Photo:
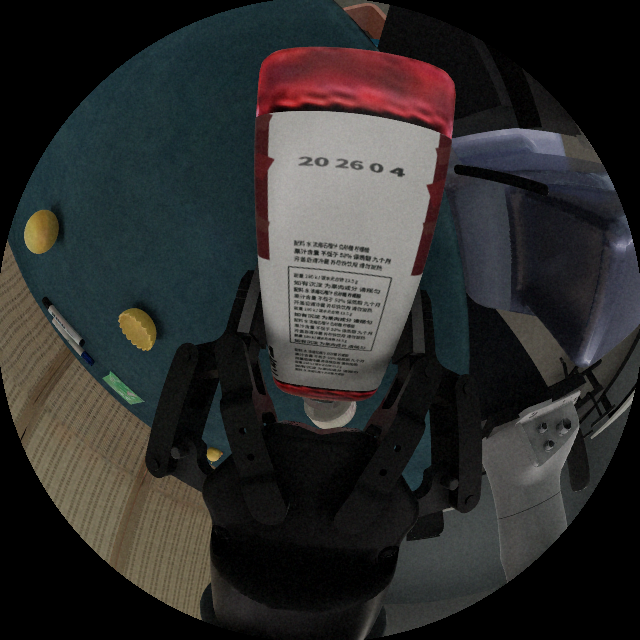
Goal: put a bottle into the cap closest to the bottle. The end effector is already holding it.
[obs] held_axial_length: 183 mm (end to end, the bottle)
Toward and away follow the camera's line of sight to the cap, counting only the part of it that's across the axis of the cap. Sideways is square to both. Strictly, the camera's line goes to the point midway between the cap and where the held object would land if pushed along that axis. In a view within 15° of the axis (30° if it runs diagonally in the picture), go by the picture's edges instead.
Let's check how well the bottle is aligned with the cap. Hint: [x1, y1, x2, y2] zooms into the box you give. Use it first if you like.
[150, 210, 370, 430]
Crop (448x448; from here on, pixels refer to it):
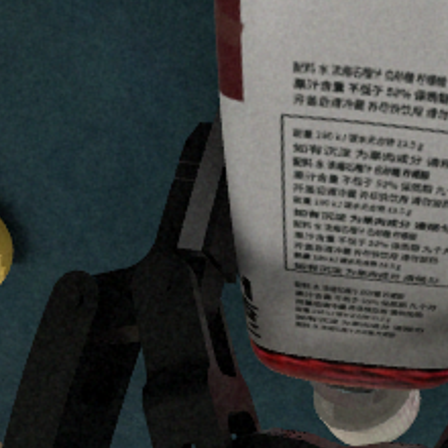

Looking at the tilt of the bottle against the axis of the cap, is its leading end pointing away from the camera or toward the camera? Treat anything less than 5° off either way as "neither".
Away

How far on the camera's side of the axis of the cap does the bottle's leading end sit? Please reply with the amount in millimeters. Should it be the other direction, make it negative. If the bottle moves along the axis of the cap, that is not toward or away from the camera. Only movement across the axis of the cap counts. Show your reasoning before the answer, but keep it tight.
Leading end at [352, 369], cap at [361, 385]
Gap along the axis ≈ 10.5 mm
Pushed straight in, it lands at [361, 384]
Its miss has a component of 1.4 px away from the camera
Scale that way ≈ 2.03 px/mm
Offset = 1.4 / 2.03 = 0.7 mm
So: -0.7

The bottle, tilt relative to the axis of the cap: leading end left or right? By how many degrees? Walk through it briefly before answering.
Leading end at [352, 369]
50 mm back along its center line: [365, 274]
If it were straight, that would be at [299, 273]
The difference has a component of 56.5 px right
At about 3.44 px/mm, that's 56.5 / 3.44 = 16.4 mm
Its rear end leans asin(16.4 / 50) = 19° that way, so its leading end points left
So: 19° left

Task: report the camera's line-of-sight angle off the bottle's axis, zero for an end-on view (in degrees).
33

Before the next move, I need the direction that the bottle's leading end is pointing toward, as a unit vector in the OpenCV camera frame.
[-0.06, 0.78, 0.63]

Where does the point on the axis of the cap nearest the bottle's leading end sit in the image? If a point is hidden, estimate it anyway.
[352, 370]
